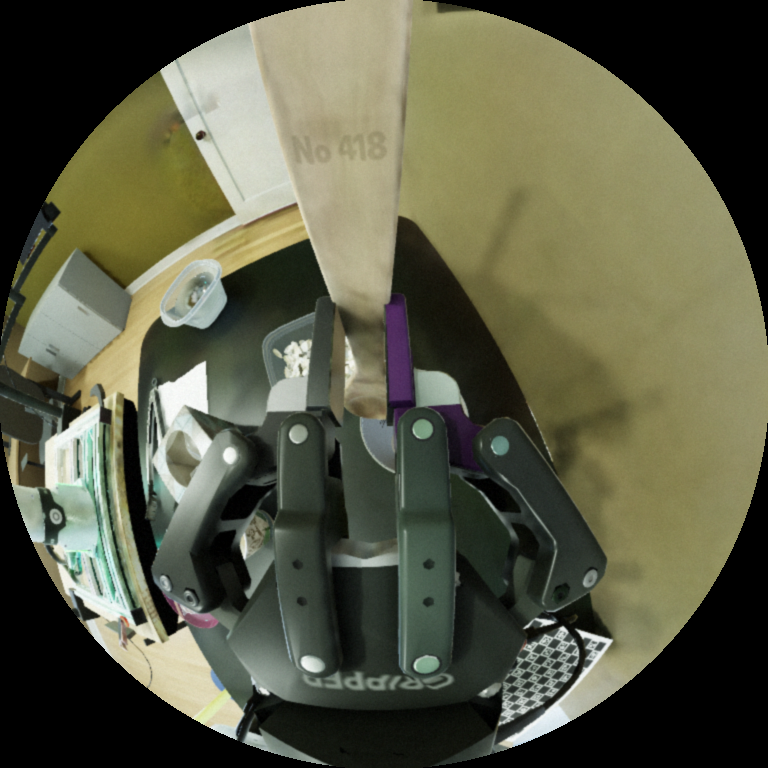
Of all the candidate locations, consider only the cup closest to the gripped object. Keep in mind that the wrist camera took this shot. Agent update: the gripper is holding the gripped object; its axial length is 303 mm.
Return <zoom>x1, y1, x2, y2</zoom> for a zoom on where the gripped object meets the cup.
<zoom>220, 270, 490, 540</zoom>
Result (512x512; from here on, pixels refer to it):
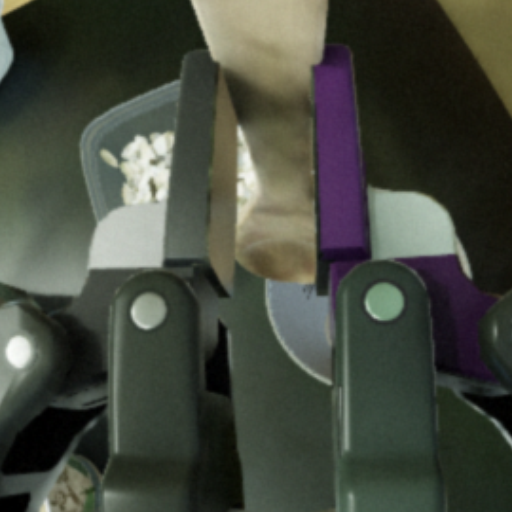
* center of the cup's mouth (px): (370, 286)
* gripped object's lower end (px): (294, 277)
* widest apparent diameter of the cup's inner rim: 199 px
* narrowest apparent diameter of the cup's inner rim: 195 px
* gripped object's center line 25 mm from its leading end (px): (292, 265)
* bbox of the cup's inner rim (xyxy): [269, 191, 468, 388]
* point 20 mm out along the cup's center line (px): (372, 278)
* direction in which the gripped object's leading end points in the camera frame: [0.00, 0.31, 0.95]
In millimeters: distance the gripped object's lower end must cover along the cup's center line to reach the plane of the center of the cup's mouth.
Unclear when looking along the axis: about 0 to 12 mm. A look from the side would help.
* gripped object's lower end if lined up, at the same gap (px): (370, 285)
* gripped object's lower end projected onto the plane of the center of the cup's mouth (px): (295, 278)
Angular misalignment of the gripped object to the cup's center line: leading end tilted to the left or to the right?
left
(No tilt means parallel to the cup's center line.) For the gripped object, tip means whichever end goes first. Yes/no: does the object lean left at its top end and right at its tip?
no
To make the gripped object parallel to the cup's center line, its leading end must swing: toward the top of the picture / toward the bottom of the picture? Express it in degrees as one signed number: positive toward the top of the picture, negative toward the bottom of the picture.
-1
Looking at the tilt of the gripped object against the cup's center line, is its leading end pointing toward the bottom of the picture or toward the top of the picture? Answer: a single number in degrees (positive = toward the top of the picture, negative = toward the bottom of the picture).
+1
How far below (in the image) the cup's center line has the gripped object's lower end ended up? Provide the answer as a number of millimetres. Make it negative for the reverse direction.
-4.7
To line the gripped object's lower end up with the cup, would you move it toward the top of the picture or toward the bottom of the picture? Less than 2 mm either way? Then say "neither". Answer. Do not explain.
down
